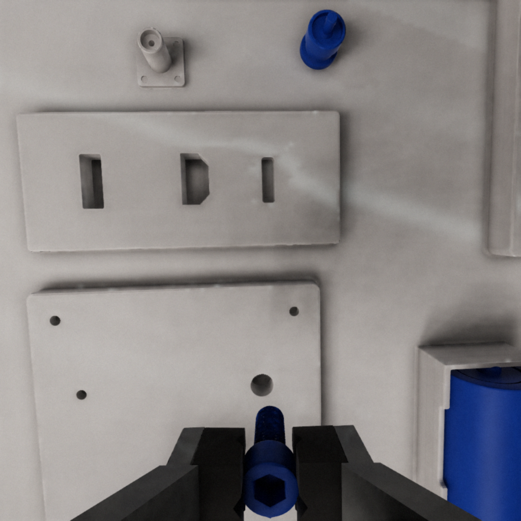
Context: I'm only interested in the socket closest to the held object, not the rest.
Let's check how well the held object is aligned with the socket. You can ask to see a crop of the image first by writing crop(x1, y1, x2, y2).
crop(180, 330, 370, 520)
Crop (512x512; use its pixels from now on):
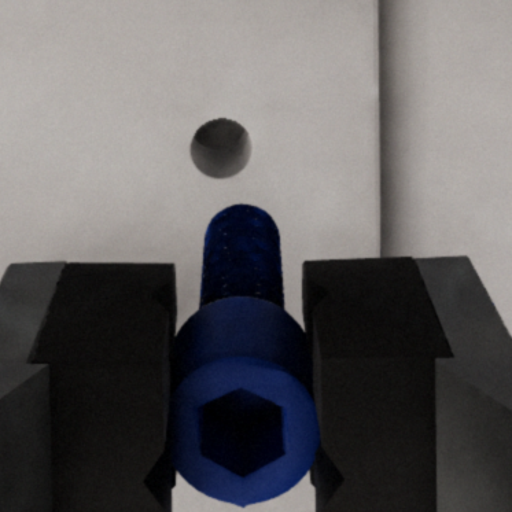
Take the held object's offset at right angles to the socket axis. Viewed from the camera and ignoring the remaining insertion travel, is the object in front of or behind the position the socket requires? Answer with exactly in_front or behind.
in_front
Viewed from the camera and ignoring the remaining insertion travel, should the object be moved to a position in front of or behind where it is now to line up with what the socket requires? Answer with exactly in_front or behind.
behind
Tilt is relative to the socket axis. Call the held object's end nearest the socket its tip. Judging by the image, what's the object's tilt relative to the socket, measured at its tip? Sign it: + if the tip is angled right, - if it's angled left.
5°
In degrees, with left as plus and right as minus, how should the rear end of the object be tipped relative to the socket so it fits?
-5°
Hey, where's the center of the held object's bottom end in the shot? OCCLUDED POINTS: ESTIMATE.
[242, 237]
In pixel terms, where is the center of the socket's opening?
[221, 148]
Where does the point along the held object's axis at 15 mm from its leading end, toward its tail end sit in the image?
[241, 324]
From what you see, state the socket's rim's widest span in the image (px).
61 px
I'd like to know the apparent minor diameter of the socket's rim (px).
58 px
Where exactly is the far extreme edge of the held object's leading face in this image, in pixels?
[247, 272]
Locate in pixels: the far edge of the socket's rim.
[226, 177]
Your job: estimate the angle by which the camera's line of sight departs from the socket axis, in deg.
25 degrees
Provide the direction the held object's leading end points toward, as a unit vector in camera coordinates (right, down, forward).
[0.03, -0.09, 1.00]
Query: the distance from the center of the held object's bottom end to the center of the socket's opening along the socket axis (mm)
34.9 mm
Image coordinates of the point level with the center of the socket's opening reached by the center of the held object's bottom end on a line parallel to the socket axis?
[221, 106]
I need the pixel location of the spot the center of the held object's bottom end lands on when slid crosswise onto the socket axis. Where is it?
[242, 292]
